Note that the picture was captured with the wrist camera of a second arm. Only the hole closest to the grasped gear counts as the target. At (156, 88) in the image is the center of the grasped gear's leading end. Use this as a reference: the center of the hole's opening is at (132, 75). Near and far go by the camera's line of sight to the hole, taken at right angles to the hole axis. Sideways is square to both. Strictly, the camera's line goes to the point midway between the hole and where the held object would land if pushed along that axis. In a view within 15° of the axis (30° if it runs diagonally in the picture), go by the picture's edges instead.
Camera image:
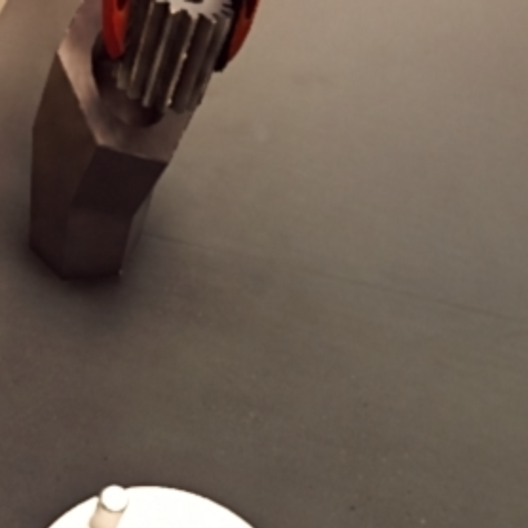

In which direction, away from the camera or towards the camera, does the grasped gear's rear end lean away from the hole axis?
away
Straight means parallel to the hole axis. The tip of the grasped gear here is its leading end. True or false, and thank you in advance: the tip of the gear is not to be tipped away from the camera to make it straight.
False
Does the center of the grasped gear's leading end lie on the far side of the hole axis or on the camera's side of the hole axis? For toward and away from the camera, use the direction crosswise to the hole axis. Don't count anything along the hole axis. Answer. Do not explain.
camera's side
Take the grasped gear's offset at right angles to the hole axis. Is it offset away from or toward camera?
Toward
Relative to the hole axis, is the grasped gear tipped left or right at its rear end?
left
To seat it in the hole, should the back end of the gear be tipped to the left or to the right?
right
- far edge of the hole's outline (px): (151, 37)
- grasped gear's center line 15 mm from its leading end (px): (172, 34)
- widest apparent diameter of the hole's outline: 110 px
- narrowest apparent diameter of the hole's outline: 74 px
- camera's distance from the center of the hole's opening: 32.6 cm
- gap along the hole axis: 12 mm
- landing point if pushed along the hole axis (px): (141, 115)
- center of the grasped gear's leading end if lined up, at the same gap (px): (146, 45)
